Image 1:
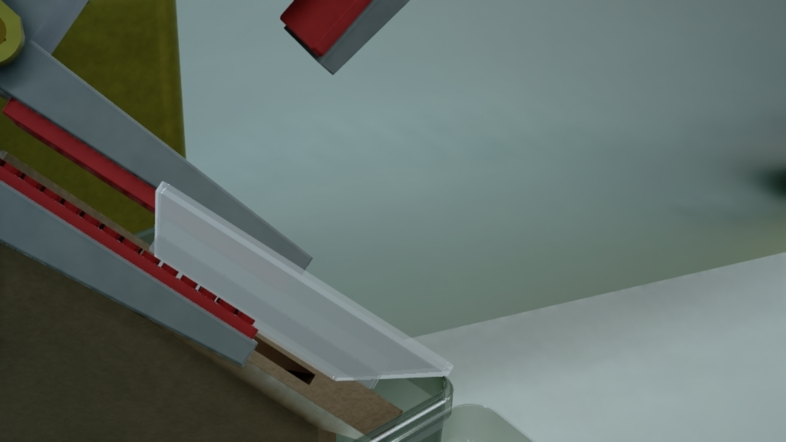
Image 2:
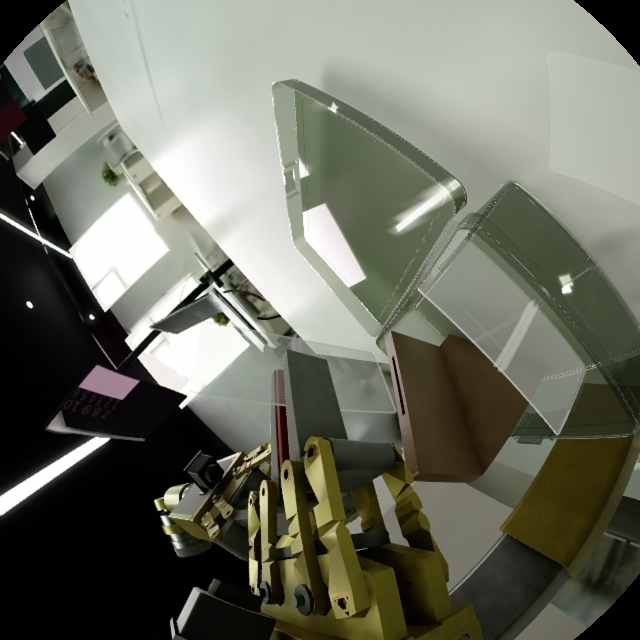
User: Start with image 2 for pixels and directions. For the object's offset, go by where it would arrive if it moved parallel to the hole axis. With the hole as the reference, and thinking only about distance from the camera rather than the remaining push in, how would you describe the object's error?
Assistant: Further from the camera than the target

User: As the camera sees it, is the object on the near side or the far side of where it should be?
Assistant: the far side

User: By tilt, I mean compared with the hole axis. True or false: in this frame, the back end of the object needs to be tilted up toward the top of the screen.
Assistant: True

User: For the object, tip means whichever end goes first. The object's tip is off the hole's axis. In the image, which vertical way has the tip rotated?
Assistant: Up

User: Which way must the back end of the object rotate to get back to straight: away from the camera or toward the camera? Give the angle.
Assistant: Away from the camera, 12°

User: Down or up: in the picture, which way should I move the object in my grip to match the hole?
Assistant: up

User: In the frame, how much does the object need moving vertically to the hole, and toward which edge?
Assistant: 0.6 mm, toward the top edge
